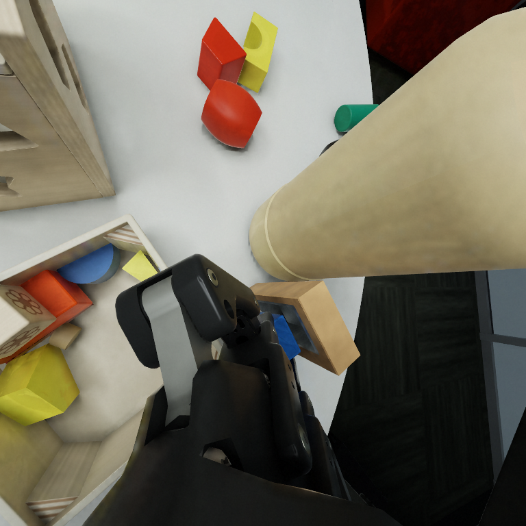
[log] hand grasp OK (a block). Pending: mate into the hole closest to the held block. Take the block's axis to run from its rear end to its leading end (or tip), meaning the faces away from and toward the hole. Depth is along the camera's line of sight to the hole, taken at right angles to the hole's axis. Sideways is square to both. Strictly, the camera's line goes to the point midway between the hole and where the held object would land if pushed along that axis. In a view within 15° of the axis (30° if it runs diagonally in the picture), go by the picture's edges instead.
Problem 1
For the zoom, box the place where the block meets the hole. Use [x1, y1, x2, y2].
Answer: [220, 270, 330, 380]
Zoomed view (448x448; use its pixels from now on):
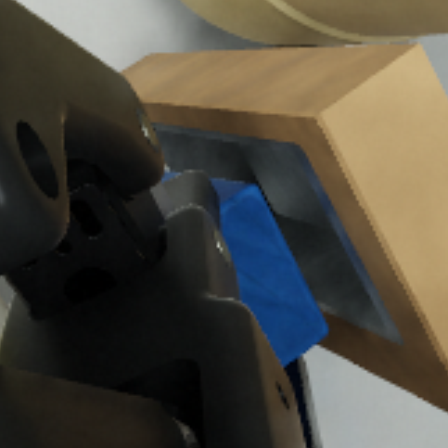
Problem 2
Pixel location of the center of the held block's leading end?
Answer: (218, 236)
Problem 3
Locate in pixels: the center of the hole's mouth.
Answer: (248, 213)
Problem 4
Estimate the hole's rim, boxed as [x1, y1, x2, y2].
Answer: [146, 127, 388, 332]
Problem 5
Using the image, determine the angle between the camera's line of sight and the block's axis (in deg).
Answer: 71.8°
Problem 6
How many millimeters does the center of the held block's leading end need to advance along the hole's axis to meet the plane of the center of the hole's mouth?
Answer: 4 mm
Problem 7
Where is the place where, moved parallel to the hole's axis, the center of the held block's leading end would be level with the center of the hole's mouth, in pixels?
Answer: (236, 223)
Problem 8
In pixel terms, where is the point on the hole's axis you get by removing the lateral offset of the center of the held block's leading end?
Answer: (230, 227)
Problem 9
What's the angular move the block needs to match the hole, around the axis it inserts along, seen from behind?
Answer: 2.0 degrees clockwise
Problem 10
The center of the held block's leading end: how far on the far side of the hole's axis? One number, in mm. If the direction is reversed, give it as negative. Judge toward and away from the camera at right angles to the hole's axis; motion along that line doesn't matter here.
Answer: 10
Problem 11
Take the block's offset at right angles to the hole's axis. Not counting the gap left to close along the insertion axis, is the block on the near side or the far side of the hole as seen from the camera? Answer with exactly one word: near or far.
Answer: far
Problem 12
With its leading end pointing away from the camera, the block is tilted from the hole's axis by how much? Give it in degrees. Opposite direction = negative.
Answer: 2.3
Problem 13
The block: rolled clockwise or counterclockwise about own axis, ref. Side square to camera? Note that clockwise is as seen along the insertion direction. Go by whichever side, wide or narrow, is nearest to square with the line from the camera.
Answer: Clockwise
